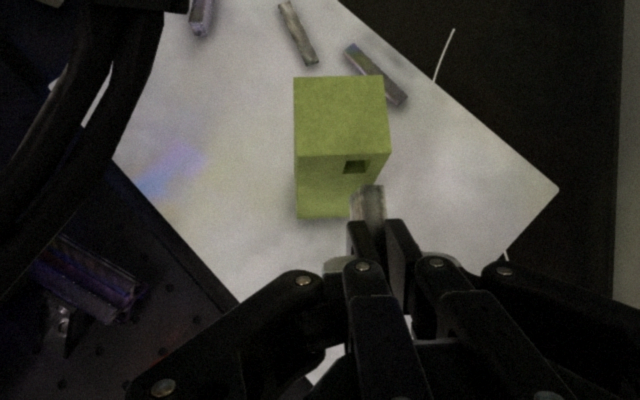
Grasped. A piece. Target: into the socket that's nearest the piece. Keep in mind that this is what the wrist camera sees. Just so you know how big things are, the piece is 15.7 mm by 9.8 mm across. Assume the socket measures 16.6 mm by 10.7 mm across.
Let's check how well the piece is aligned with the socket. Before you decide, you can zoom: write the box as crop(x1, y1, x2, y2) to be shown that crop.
crop(310, 140, 440, 270)
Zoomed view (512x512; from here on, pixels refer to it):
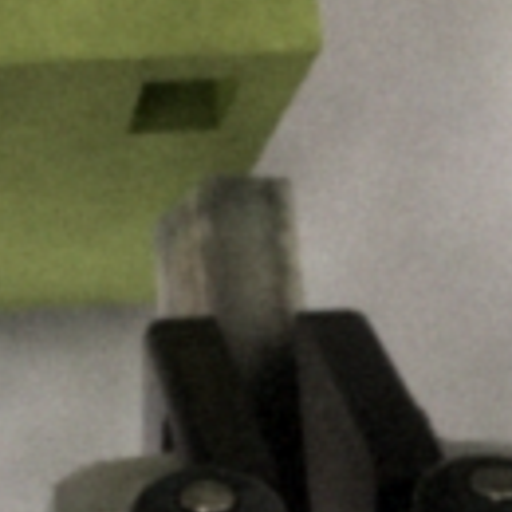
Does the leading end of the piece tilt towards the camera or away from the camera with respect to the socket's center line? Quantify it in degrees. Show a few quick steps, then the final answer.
If it were straight, the piece would be seen about 73° from end-on
It's seen about 68° from end-on
Its tail end leans 73 - 68 = 5° towards the camera, so its leading end points away from the camera
Answer: 5° away
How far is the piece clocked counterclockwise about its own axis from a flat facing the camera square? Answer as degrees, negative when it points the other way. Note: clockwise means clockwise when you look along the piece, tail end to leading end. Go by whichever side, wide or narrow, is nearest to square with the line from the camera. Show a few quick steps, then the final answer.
Across its leading end, its midline runs from [178, 195] to [259, 202]
Square to the camera, that would run from [175, 203] to [264, 194]
So it's rolled about 26° clockwise
Answer: -26
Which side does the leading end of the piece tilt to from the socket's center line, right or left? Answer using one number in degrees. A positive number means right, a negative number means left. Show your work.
Leading end at [219, 199]
10 mm back along its center line: [227, 284]
If it were straight, that would be at [228, 286]
The difference has a component of 0.3 px left
At about 9.27 px/mm, that's 0.3 / 9.27 = 0.0 mm
Its tail end leans asin(0.0 / 10) = 0° that way
Answer: 0
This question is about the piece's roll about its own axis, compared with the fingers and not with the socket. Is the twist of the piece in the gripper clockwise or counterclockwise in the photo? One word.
clockwise
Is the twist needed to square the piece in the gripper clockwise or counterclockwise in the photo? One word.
counterclockwise
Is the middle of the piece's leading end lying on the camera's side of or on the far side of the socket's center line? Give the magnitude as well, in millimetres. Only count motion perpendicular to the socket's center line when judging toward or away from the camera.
3.2 mm to the far side
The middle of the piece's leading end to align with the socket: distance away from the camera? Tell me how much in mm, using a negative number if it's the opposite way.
-3.2
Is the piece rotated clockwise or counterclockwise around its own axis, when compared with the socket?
Clockwise
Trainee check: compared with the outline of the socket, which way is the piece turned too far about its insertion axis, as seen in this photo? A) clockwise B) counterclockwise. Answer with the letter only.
A
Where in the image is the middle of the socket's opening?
[182, 107]
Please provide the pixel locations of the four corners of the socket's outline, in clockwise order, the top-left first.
[143, 81], [243, 77], [218, 130], [126, 134]
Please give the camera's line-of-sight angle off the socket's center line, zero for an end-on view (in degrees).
70
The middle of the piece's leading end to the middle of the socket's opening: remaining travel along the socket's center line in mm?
10.0 mm
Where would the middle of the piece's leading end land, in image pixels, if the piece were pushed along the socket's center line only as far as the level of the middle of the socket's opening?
[211, 113]
